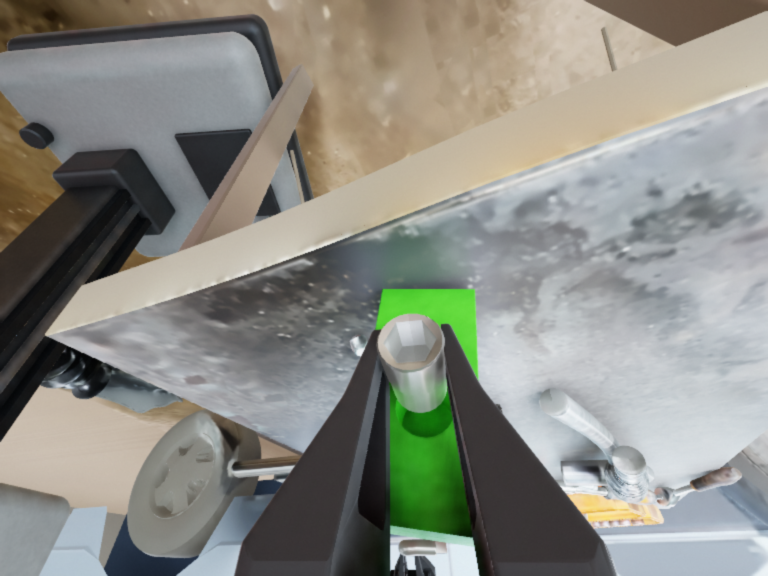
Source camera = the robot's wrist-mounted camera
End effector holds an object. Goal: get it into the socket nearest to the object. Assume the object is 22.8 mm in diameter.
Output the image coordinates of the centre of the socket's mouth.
(424, 406)
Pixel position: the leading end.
(420, 387)
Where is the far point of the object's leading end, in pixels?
(416, 363)
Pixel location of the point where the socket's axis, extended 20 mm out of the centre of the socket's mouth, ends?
(420, 386)
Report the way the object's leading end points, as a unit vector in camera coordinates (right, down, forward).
[0.18, 0.63, 0.76]
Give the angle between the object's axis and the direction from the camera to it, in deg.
23.8°
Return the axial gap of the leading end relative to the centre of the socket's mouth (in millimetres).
3 mm
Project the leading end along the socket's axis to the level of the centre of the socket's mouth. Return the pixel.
(421, 390)
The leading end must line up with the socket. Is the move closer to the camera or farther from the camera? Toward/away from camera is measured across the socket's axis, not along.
Closer
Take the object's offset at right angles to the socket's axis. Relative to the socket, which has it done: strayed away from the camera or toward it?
away
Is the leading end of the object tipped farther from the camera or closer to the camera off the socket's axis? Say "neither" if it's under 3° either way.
neither
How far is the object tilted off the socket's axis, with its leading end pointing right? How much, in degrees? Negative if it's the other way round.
0.9
